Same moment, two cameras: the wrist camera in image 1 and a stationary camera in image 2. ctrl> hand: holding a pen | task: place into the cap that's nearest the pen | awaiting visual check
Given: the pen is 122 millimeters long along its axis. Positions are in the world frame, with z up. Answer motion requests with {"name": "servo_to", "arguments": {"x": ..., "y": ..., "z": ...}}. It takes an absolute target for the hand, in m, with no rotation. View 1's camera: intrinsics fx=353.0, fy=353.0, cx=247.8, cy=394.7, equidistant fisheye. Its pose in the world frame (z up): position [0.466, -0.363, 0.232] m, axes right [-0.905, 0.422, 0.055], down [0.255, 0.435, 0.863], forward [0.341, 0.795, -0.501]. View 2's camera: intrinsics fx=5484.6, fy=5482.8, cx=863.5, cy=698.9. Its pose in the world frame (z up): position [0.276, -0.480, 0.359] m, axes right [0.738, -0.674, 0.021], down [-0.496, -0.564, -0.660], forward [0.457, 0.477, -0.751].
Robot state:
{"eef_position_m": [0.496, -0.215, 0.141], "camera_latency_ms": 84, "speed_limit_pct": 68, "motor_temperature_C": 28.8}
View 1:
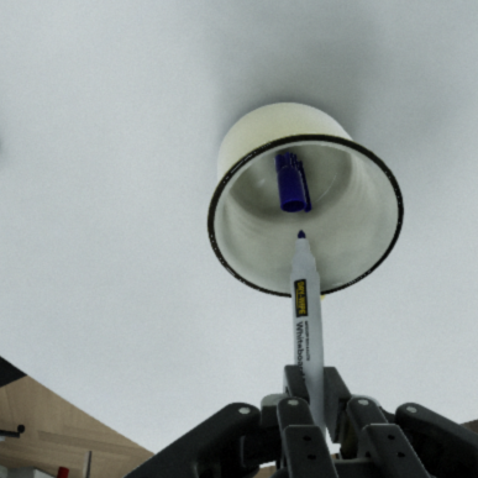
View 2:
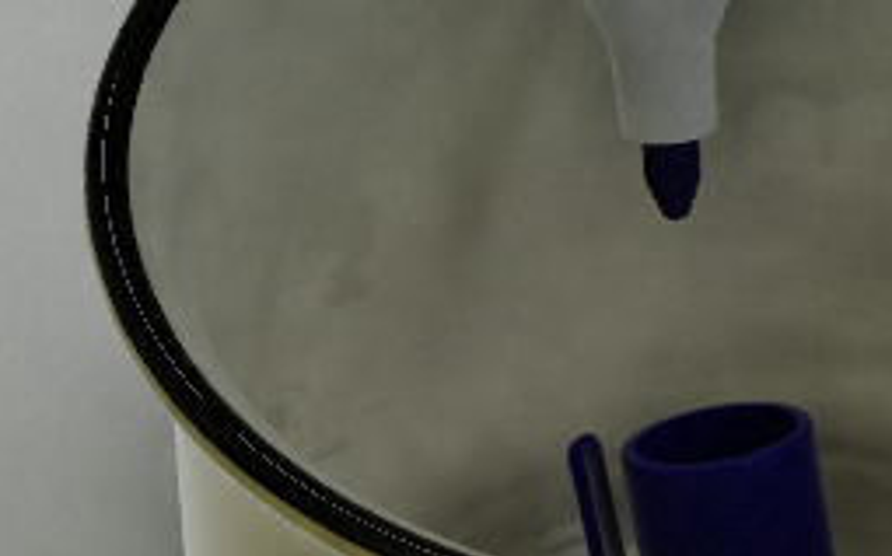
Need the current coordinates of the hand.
[0.496, -0.215, 0.141]
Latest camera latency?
84 ms
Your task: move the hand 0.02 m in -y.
{"name": "servo_to", "arguments": {"x": 0.496, "y": -0.235, "z": 0.141}}
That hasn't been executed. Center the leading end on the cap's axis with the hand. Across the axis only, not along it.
{"name": "servo_to", "arguments": {"x": 0.499, "y": -0.211, "z": 0.139}}
